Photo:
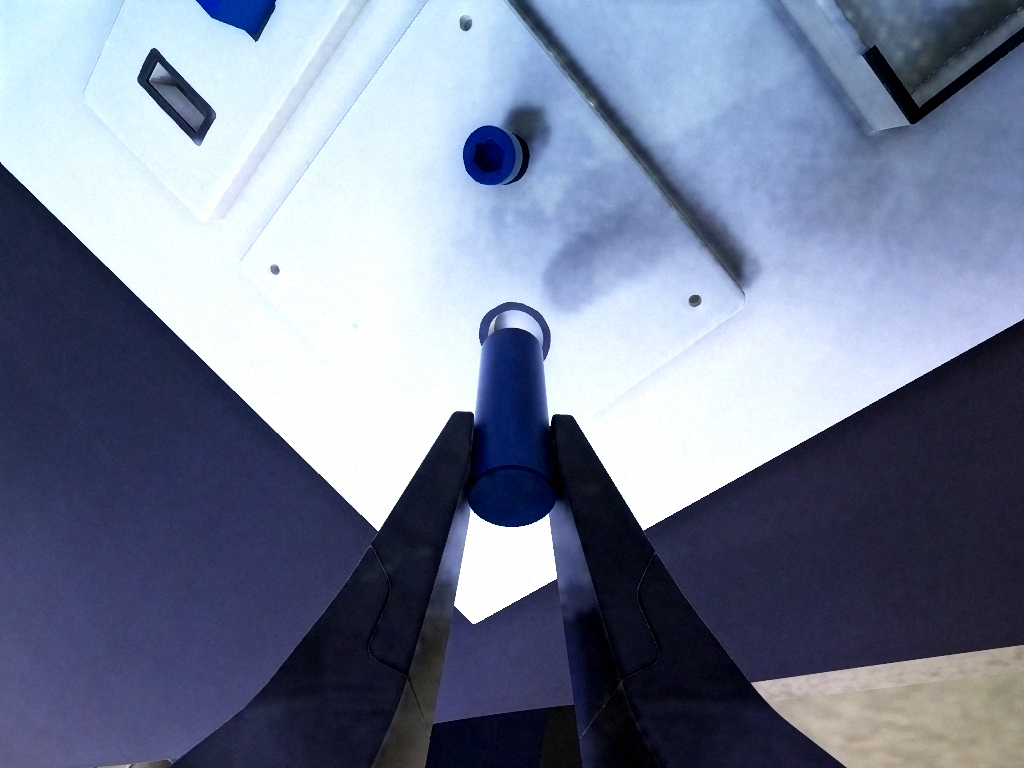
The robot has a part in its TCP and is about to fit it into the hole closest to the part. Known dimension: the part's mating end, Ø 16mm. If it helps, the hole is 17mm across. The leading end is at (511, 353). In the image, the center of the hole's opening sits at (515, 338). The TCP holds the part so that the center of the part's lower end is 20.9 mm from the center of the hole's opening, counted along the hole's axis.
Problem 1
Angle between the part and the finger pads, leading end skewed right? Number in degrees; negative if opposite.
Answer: 0
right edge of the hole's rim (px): (543, 340)
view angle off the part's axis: 32°
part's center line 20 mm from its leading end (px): (511, 400)
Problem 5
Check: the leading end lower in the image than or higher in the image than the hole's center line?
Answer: higher
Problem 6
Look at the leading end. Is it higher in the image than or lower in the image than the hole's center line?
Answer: higher
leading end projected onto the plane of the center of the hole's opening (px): (527, 331)
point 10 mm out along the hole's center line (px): (507, 348)
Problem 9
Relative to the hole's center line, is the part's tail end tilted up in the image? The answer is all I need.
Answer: no
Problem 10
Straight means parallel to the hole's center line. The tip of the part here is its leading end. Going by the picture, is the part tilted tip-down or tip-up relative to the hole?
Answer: tip-up
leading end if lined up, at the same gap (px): (497, 361)
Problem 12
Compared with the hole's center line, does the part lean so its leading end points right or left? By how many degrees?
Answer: 12° left
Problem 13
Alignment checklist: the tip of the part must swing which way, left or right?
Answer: right
